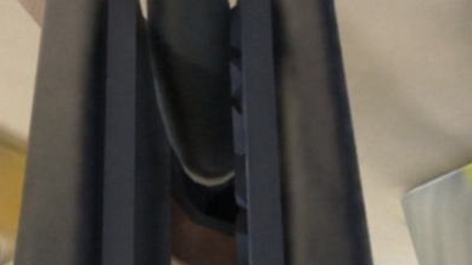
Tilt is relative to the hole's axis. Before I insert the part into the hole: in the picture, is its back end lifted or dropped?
Lifted
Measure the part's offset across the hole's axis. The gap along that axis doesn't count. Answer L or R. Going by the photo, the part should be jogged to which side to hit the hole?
R
